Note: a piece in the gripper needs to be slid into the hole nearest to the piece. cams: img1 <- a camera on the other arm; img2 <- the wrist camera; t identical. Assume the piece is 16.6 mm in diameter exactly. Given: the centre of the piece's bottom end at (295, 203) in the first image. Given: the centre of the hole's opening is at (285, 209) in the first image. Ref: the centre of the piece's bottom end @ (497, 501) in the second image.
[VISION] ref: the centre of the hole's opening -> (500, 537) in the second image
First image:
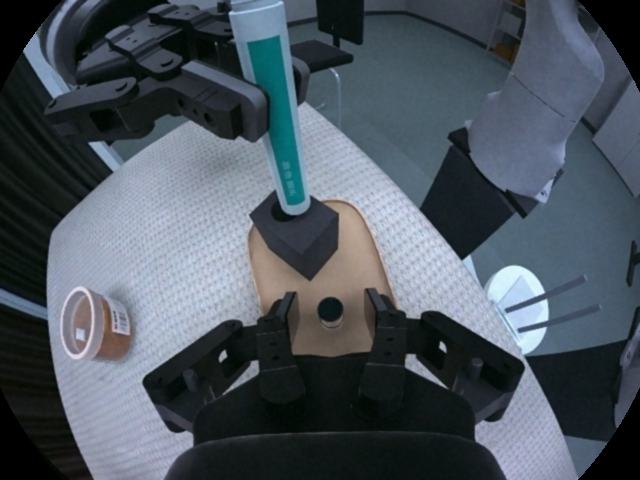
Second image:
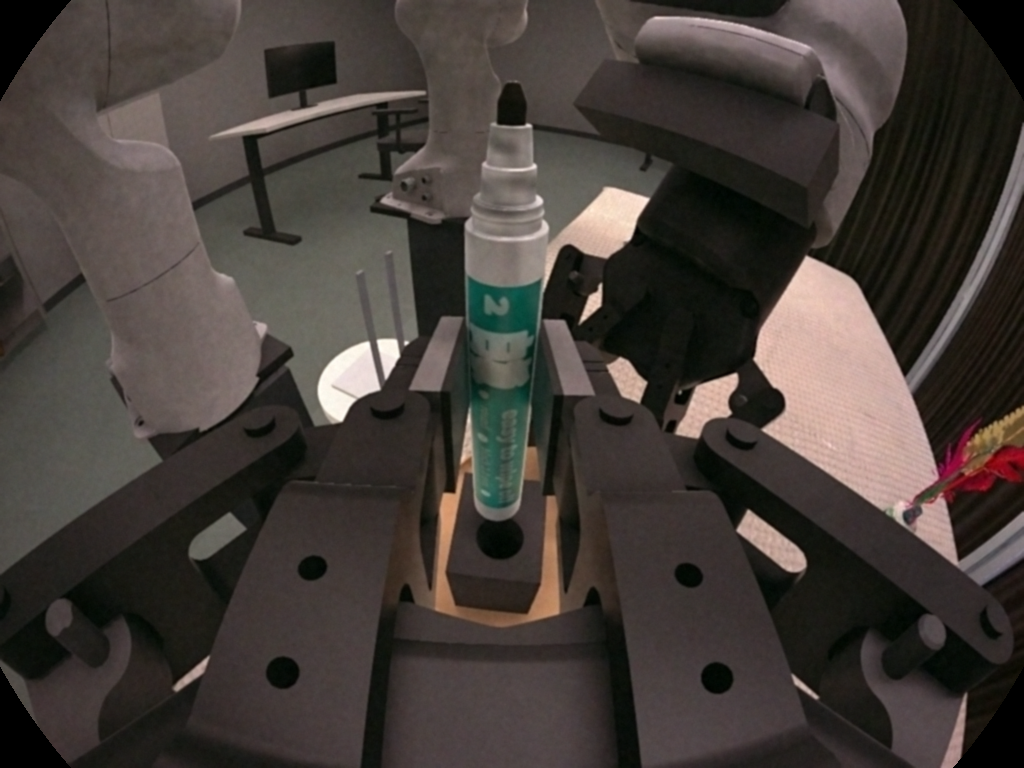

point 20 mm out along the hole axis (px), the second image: (501, 514)
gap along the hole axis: 12.3 mm
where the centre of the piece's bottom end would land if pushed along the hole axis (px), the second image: (496, 515)
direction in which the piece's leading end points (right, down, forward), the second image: [-0.04, 0.71, 0.70]
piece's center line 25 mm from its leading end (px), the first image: (289, 173)
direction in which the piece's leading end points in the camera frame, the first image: [0.04, 0.44, 0.90]
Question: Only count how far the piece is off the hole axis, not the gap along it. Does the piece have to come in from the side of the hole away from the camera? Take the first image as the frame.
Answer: No
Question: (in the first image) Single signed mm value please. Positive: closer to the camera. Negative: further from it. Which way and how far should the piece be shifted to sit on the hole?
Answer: -6.3
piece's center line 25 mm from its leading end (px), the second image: (498, 462)
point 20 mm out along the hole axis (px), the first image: (278, 190)
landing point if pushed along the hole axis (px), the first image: (298, 214)
